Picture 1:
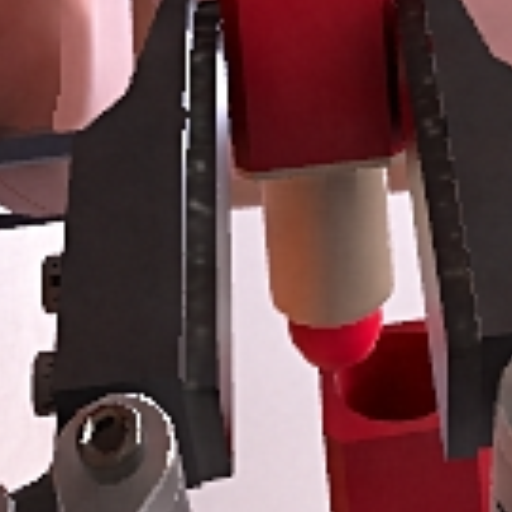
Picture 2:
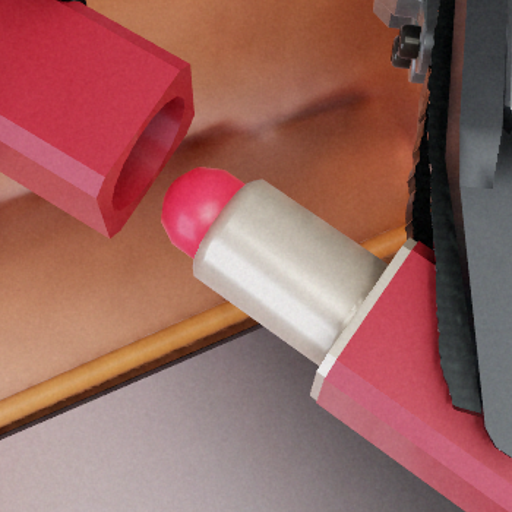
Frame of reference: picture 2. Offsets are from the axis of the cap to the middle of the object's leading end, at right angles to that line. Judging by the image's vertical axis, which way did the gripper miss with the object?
Down
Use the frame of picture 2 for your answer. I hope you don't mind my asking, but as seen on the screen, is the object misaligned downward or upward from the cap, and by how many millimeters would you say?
Downward, 2.4 mm
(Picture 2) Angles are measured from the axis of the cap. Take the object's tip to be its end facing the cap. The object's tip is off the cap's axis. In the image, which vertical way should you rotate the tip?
Down
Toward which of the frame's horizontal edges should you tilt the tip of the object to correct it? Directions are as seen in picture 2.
Toward the bottom edge
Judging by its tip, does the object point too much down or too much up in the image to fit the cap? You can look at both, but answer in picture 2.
up
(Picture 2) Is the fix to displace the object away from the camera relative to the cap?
No
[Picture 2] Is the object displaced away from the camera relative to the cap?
Yes
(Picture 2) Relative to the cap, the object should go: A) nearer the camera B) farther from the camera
A
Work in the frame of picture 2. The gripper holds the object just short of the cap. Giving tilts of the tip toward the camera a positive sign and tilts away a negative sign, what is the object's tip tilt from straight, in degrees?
-2°
